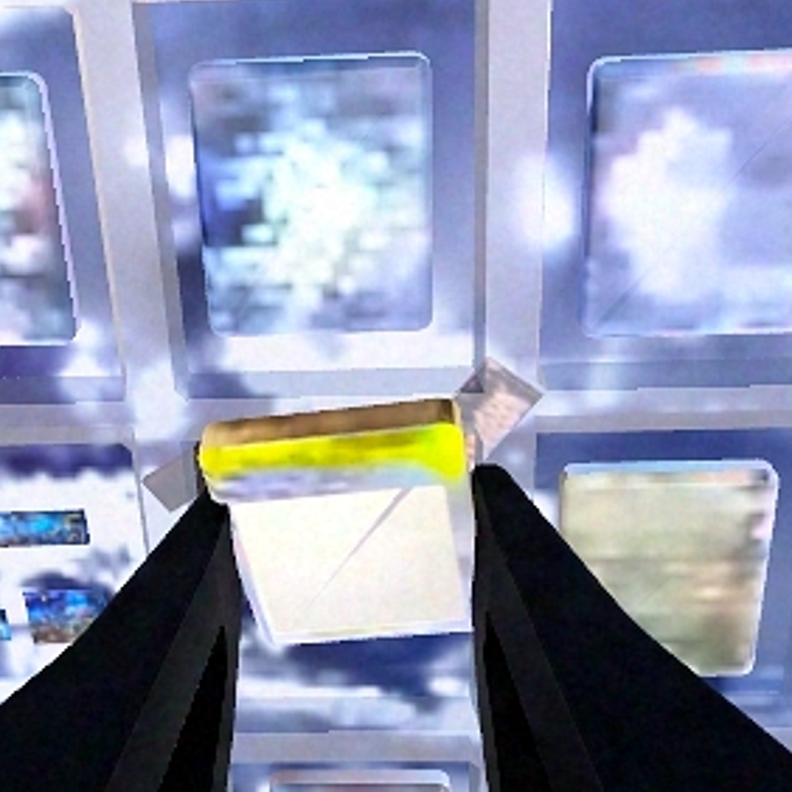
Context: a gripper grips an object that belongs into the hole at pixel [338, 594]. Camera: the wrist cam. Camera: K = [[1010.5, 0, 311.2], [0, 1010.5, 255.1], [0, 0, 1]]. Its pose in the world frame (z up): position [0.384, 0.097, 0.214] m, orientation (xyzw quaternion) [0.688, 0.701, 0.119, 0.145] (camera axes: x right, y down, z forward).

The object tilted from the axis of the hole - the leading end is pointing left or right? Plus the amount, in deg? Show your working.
Leading end at [352, 511]
10 mm back along its center line: [351, 588]
If it were straight, that would be at [352, 571]
The difference has a component of 0.7 px left
At about 9.91 px/mm, that's 0.7 / 9.91 = 0.1 mm
Its back end leans asin(0.1 / 10) = 1° that way, so its leading end points right
Final answer: right, 1°

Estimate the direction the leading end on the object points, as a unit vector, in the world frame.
[-0.23, 0.00, -0.97]

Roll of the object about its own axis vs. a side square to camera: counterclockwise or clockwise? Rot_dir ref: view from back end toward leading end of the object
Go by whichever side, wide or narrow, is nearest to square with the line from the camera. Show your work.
Across its leading end, its midline runs from [236, 522] to [473, 500]
Square to the camera, that would run from [233, 508] to [473, 514]
So it's rolled about 10° counterclockwise
Final answer: counterclockwise

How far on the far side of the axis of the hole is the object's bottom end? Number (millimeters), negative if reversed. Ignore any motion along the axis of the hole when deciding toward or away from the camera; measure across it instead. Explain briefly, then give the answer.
Leading end at [352, 511], hole at [338, 594]
Gap along the axis ≈ 11.7 mm
Pushed straight in, it lands at [353, 453]
Its miss has a component of 141.1 px towards the camera
Scale that way ≈ 6.7 px/mm
Offset = 141.1 / 6.7 = 21.1 mm
Final answer: -21.1

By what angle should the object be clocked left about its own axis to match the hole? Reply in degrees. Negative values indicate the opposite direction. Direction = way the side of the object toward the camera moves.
-7

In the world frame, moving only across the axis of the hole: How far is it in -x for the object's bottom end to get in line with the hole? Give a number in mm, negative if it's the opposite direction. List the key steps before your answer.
Move right ≈ -1.6 mm, along [-0.01, 1.00, 0.00]
Move away from the camera ≈ 21.1 mm, along [1.00, 0.01, 0.00]
x: -1.6 × -0.01 + 21.1 × 1.0 = 21.1 mm
Final answer: -21.1

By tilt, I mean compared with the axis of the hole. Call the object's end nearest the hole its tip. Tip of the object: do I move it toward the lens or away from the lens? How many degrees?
Away from the lens, 13°

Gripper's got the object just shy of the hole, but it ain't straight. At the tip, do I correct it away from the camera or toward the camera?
Away

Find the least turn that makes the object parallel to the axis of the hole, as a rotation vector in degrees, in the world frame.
[0, -13, 0]
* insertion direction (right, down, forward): [0.04, -0.37, 0.93]
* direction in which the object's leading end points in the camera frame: [0.04, -0.57, 0.82]
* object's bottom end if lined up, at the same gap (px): [337, 661]
